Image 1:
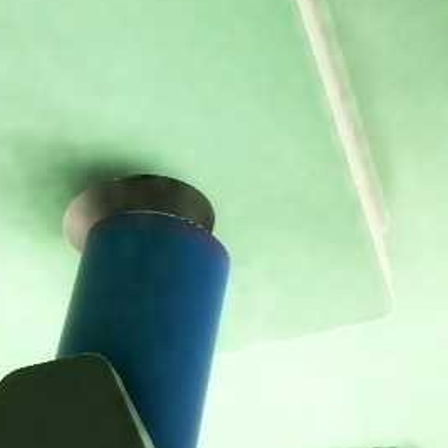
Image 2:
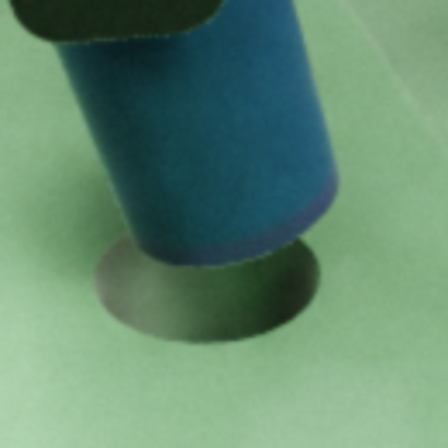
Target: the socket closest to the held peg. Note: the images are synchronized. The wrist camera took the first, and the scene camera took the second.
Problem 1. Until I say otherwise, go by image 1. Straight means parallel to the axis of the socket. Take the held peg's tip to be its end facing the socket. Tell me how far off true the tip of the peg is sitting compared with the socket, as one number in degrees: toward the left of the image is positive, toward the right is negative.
-13.7°
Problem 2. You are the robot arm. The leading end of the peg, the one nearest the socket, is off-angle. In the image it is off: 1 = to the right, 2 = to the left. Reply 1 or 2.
1
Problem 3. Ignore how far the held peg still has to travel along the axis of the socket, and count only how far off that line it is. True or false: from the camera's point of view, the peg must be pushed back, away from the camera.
True
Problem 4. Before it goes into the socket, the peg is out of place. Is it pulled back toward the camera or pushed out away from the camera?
Pulled back
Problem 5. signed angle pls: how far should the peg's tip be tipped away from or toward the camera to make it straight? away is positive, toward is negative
+4.5°
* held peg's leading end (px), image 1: (158, 251)
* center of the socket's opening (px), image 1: (139, 224)
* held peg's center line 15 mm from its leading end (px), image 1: (132, 372)
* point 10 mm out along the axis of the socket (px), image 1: (143, 297)
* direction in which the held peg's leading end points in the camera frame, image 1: [0.20, -0.85, 0.49]
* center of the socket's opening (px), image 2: (206, 271)
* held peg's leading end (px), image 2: (234, 202)
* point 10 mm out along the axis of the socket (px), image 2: (203, 154)
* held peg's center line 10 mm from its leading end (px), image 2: (197, 86)
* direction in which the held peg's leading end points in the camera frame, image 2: [0.28, 0.75, 0.60]
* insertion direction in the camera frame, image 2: [0.04, 0.81, 0.59]
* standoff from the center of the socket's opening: 5.2 mm
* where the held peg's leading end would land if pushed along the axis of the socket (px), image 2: (235, 260)
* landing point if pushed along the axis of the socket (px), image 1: (155, 214)
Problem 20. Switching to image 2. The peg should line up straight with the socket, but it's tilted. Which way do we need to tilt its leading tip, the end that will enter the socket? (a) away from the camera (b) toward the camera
b
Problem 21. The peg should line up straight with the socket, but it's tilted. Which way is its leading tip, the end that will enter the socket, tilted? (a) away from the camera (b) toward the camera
a
